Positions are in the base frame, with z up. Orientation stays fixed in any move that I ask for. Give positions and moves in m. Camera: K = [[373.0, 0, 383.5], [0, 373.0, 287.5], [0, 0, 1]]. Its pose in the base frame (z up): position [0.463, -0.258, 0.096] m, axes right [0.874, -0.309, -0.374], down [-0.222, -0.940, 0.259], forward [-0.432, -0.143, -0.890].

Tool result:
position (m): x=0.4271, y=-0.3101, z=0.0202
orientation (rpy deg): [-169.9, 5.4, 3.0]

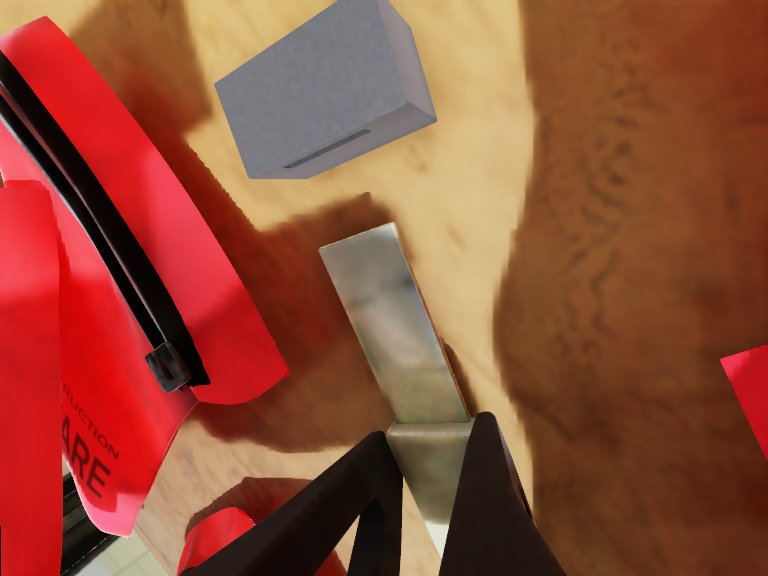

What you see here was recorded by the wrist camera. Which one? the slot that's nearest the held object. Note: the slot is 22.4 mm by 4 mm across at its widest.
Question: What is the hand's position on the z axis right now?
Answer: 0.0202 m
